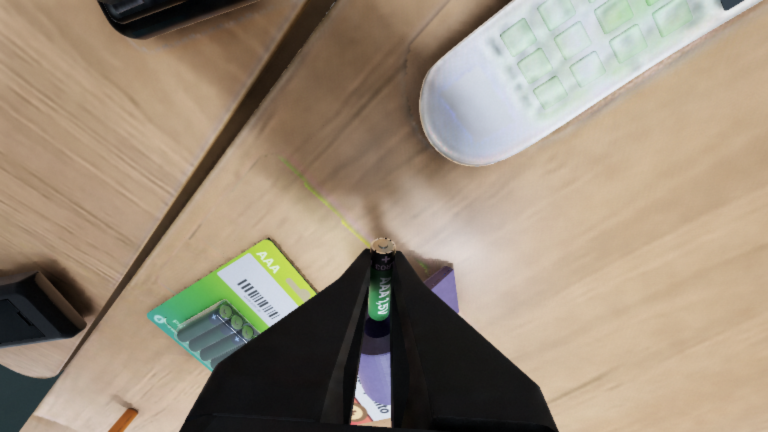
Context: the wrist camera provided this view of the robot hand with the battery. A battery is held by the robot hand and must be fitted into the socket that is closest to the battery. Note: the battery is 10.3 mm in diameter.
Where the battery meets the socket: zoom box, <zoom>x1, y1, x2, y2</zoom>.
<zoom>310, 230, 450, 370</zoom>
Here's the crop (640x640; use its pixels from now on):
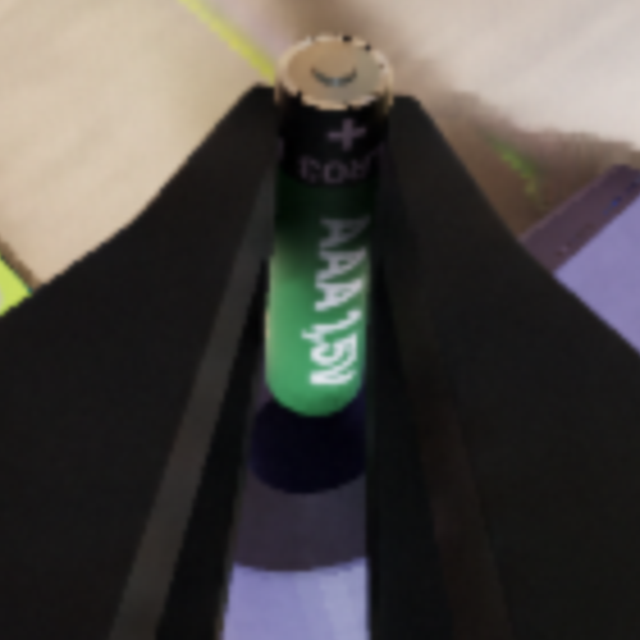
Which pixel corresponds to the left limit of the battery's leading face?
(266, 384)
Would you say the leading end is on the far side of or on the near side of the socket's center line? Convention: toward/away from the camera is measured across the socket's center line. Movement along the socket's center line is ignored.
Far side
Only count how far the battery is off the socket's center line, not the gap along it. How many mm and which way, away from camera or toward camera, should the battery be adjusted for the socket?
3.7 mm toward the camera.
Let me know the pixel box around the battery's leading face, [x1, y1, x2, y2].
[266, 334, 362, 417]
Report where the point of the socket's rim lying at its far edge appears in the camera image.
(304, 381)
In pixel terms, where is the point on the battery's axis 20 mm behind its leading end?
(322, 250)
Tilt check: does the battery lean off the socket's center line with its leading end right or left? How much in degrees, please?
11° left
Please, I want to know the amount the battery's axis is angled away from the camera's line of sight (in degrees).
35
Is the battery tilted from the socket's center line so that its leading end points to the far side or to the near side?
Far side
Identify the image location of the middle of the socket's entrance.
(318, 432)
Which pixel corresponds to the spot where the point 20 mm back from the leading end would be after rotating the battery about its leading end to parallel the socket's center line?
(272, 222)
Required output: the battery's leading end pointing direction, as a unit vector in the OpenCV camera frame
[-0.05, 0.81, 0.59]
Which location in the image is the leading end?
(314, 375)
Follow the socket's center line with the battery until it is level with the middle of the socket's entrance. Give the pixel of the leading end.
(322, 404)
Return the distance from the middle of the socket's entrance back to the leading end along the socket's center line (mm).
4.2
